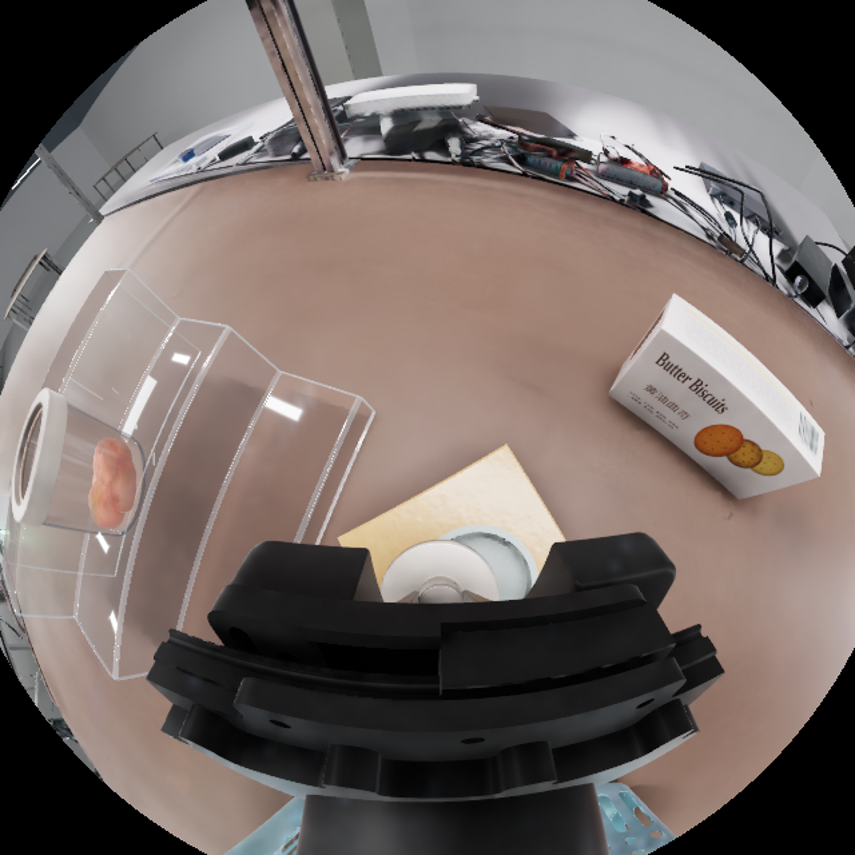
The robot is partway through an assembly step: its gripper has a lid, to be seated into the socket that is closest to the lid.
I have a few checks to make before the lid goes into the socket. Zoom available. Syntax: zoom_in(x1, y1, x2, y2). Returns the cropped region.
zoom_in(300, 440, 590, 730)
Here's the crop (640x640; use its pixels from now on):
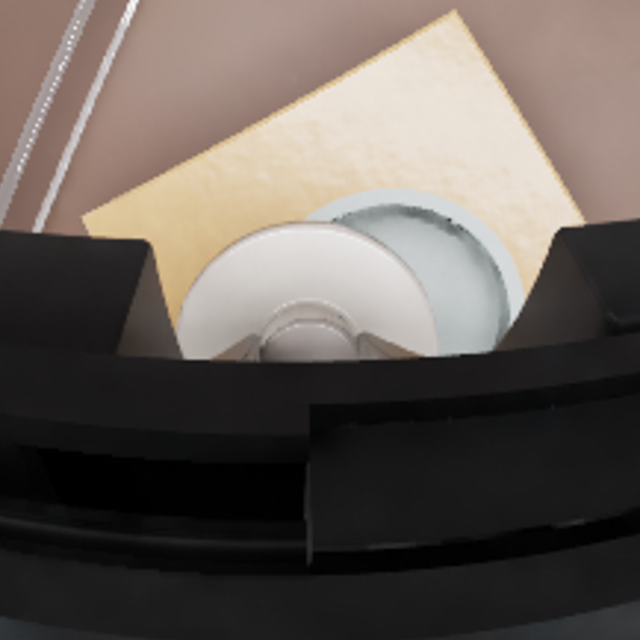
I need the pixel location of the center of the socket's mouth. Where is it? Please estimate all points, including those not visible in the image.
[390, 322]
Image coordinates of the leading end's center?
[306, 347]
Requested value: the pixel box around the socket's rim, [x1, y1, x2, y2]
[269, 204, 509, 434]
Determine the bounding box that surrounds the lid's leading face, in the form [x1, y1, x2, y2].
[175, 220, 436, 467]
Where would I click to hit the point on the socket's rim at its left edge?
[269, 322]
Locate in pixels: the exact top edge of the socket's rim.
[388, 204]
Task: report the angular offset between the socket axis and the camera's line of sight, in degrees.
8°
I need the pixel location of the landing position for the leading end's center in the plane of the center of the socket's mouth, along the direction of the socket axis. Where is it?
[315, 331]
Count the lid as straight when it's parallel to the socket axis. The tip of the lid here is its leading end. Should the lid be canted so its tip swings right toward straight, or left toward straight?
Right
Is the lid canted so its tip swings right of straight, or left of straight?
Left
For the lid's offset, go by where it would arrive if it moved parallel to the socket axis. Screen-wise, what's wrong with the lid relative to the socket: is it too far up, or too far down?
It's too far down on the screen.
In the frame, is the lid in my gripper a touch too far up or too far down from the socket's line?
down
